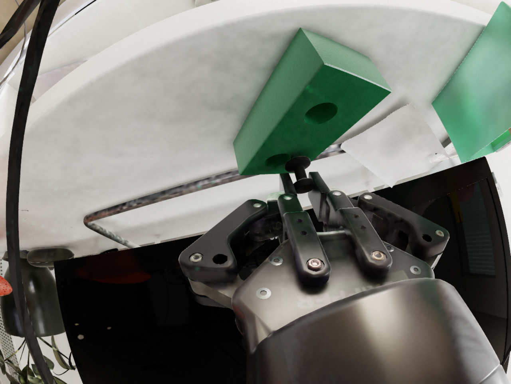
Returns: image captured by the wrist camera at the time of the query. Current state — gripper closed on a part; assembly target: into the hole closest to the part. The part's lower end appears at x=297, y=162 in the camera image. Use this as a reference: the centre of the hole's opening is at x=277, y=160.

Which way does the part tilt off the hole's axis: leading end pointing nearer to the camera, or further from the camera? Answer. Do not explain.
further

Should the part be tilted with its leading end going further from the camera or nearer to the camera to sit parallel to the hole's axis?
nearer

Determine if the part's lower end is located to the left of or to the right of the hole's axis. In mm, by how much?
13.4 mm right

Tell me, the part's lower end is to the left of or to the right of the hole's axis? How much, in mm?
13.4 mm right

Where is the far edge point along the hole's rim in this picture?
x=279, y=165

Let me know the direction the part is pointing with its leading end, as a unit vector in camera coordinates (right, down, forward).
[-0.18, -0.91, 0.37]

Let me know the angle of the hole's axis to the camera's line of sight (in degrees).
66

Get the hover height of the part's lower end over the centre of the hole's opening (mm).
4.9

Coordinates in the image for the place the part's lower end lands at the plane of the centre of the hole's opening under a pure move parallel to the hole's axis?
x=295, y=156

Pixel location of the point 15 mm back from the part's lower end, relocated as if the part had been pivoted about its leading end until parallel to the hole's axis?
x=302, y=181

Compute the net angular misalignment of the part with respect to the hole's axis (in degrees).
4
